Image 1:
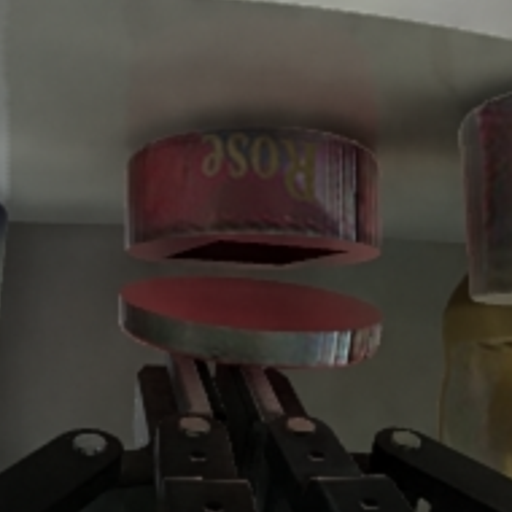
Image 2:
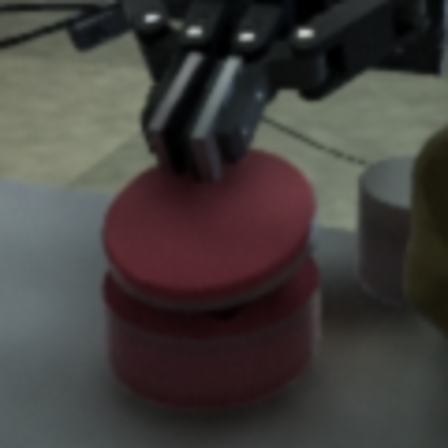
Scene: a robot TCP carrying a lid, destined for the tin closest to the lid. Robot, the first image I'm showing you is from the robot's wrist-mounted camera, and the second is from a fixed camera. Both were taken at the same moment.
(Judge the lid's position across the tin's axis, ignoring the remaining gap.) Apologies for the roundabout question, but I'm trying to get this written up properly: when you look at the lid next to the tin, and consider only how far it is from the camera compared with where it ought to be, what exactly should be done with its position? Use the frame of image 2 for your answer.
Move it closer to the camera

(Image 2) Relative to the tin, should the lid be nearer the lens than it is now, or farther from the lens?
Nearer

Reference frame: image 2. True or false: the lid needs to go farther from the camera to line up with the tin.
False

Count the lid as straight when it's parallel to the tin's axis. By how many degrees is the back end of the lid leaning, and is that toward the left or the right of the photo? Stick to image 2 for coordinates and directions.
7°, toward the left.

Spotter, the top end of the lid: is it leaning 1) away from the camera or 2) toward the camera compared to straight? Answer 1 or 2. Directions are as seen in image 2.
2
